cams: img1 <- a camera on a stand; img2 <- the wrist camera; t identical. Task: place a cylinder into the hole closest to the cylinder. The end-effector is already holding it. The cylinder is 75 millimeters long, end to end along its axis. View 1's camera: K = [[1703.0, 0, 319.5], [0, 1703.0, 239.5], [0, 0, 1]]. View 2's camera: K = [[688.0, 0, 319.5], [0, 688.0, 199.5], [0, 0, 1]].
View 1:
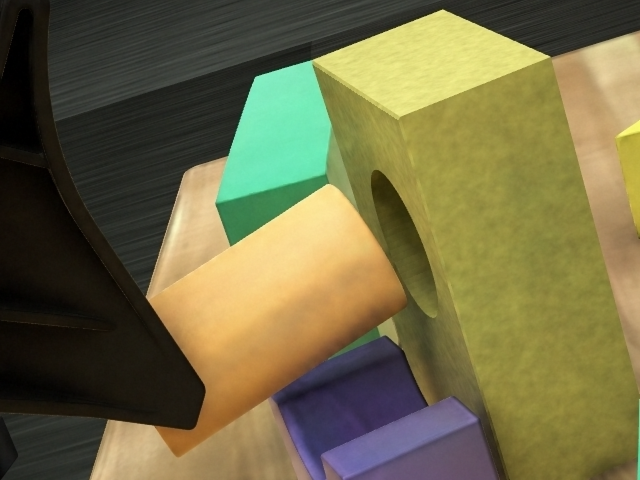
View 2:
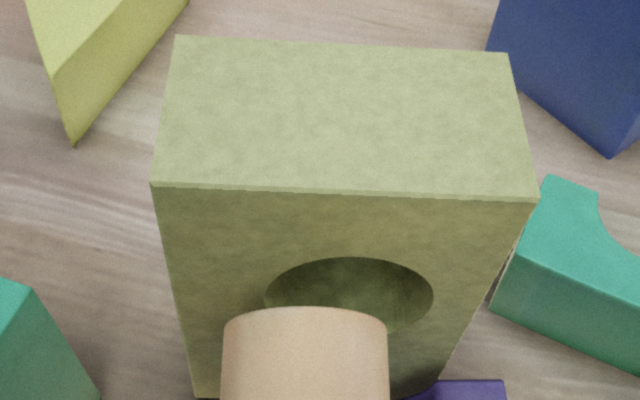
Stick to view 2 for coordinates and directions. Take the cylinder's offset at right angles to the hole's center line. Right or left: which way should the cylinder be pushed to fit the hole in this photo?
It should be pushed to the right.
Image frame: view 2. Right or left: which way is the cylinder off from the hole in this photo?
It's off to the left.
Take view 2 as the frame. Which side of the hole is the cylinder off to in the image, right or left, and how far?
Left, 10.3 mm
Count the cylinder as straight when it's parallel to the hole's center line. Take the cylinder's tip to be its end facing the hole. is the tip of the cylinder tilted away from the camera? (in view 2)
no
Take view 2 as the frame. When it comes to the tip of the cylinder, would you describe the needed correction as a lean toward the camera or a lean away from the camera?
Away
